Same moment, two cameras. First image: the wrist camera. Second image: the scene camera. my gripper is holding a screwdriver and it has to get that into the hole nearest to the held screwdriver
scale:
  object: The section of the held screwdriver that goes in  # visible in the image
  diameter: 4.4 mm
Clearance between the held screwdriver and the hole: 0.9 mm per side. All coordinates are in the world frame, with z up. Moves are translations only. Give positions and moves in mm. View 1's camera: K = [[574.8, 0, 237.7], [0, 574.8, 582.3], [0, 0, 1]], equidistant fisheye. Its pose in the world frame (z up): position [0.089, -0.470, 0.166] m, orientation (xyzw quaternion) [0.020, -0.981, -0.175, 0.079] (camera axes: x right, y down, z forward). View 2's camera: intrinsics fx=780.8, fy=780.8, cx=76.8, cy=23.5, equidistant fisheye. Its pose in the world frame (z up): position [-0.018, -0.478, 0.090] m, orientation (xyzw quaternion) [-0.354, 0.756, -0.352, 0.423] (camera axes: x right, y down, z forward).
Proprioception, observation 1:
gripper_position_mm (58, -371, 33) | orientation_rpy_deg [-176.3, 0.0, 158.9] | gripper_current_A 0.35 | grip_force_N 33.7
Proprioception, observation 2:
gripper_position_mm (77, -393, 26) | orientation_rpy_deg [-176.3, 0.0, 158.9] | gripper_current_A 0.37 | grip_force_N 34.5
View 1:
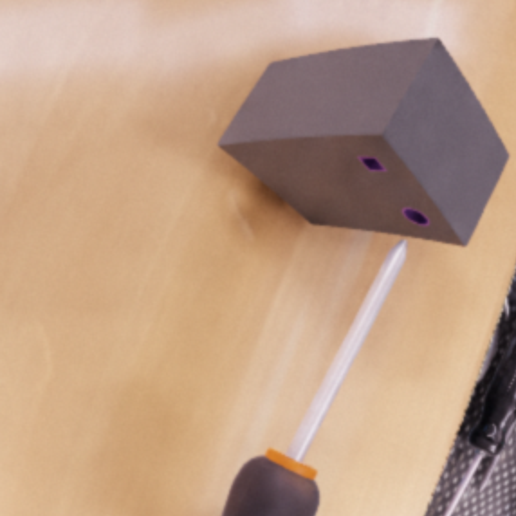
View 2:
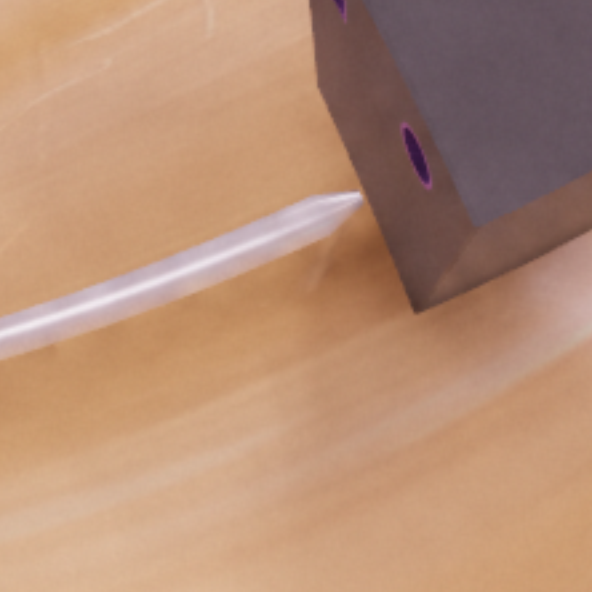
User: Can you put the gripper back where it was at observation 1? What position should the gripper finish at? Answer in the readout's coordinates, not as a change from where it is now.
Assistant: (58, -371, 33)
